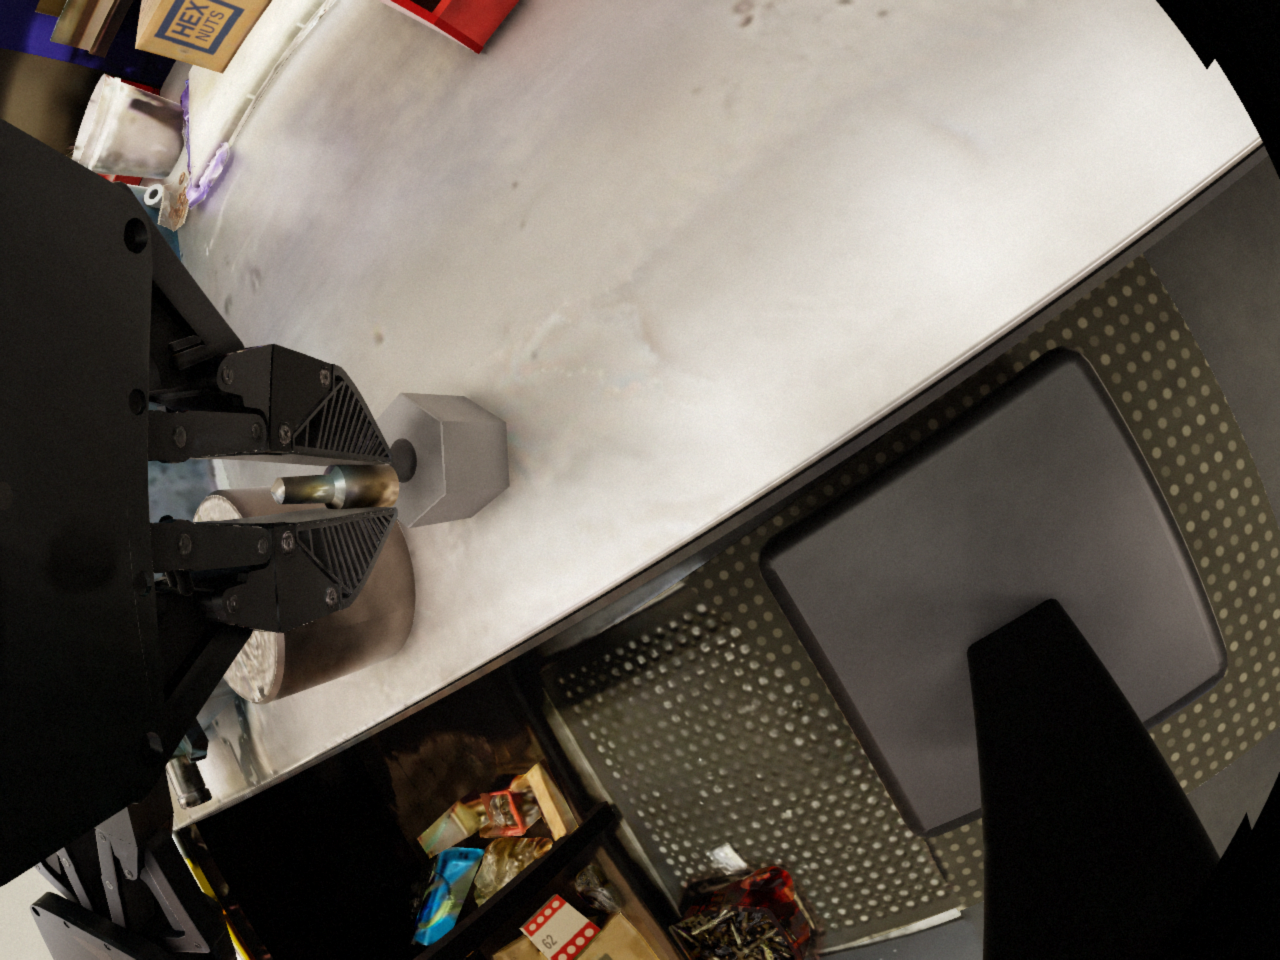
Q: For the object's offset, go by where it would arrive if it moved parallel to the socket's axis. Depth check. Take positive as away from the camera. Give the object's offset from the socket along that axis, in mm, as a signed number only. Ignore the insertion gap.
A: -3
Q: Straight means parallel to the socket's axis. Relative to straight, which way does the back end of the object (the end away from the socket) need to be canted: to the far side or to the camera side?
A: Camera side
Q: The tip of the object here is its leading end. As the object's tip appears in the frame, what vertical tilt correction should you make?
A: Tip tilted up
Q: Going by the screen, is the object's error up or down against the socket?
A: The error is down on the screen.
